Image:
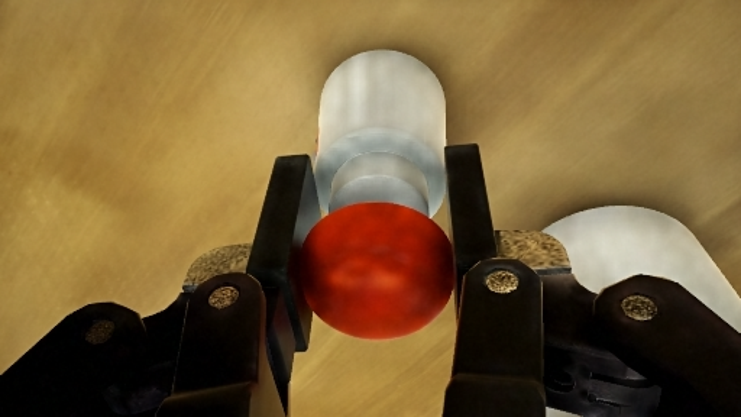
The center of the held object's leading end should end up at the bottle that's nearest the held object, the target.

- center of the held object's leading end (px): (377, 261)
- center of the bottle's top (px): (378, 218)
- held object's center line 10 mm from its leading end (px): (375, 298)
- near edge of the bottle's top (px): (379, 176)
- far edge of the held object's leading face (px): (375, 313)
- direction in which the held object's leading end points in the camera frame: [0.04, -0.62, 0.79]
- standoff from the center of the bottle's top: 16 mm
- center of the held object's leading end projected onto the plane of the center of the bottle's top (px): (379, 209)

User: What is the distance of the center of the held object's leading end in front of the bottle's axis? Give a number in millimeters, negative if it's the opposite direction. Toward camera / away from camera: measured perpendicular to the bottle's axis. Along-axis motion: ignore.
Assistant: 2

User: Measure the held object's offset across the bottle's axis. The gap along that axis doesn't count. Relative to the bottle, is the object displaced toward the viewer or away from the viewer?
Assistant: Toward the viewer

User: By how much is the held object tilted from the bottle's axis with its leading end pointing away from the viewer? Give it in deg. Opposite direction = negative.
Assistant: -1
